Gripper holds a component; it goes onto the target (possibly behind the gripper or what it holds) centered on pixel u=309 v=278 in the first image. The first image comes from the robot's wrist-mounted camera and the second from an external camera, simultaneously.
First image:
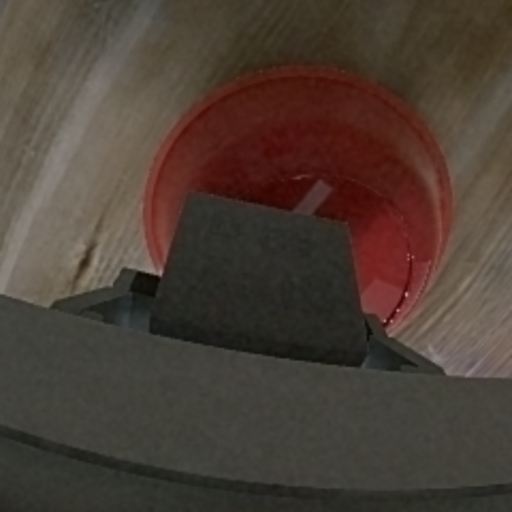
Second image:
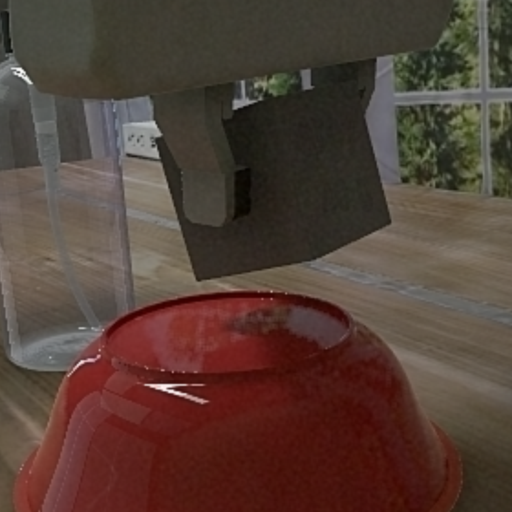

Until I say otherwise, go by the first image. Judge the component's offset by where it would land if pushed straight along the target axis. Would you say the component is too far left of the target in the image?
Yes
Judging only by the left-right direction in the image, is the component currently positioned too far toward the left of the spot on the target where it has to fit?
Yes
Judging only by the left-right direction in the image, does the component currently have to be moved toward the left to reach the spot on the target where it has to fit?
No
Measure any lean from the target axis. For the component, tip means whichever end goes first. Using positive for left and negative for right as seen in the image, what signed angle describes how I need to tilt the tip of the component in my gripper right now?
3°
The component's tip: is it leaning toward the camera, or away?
toward
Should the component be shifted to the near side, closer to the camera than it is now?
No
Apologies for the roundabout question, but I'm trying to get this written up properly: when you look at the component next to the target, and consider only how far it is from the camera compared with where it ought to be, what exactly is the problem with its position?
It's too close to the camera
